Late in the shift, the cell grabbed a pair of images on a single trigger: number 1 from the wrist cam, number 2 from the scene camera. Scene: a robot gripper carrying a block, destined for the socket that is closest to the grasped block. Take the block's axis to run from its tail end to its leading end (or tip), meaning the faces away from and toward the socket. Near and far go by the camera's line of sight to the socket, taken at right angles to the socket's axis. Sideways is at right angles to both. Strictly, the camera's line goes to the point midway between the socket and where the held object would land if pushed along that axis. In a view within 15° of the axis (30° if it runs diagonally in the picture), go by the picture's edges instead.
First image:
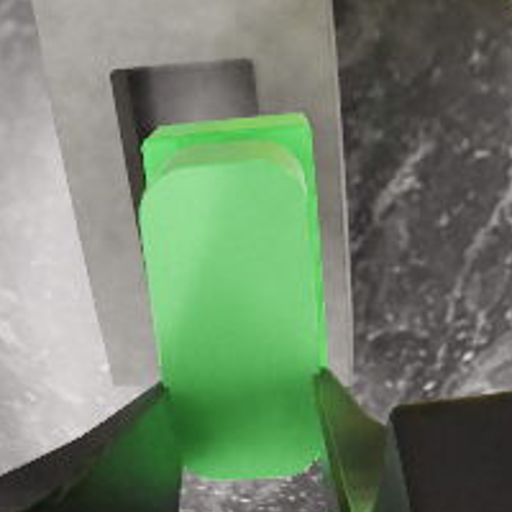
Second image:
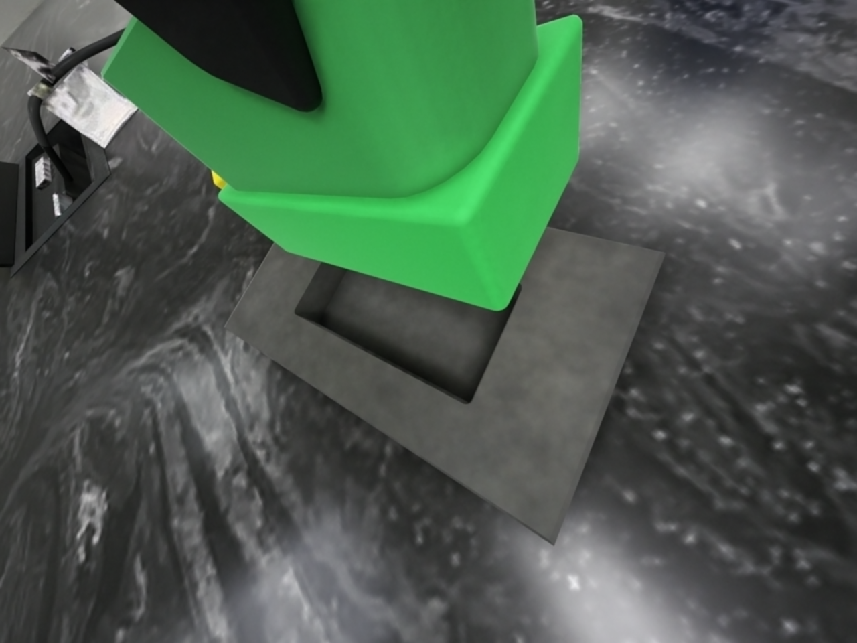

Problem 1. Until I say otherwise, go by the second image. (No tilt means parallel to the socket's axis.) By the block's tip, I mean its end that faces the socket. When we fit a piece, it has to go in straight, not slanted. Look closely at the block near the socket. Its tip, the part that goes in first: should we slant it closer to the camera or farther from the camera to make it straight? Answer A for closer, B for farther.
B
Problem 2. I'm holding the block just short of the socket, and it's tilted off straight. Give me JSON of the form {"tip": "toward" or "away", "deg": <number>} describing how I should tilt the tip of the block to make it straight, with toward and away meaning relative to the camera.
{"tip": "away", "deg": 12}
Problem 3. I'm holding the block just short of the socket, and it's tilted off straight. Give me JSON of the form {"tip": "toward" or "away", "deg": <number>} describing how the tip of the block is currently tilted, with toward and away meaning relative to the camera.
{"tip": "toward", "deg": 12}
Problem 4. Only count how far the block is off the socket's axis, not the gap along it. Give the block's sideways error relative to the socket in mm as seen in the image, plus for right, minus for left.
+15.4 mm
